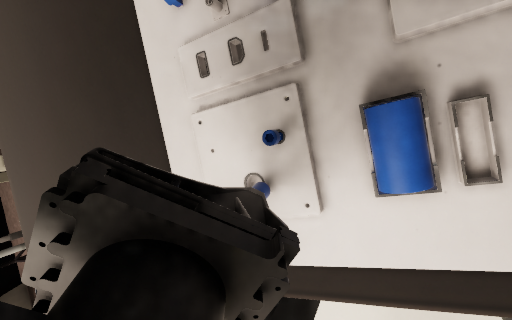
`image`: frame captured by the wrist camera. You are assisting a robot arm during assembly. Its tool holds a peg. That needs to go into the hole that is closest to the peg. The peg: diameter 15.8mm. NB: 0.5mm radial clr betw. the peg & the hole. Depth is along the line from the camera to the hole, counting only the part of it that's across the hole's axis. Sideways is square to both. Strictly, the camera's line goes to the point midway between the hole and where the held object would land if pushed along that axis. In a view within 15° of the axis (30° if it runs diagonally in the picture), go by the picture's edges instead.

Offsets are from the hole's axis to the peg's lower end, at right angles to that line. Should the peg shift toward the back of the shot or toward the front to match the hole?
Toward the back
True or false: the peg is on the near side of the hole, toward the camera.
True
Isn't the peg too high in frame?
No
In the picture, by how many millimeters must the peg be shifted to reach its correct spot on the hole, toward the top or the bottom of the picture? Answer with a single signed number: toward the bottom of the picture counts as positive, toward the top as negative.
-8 mm
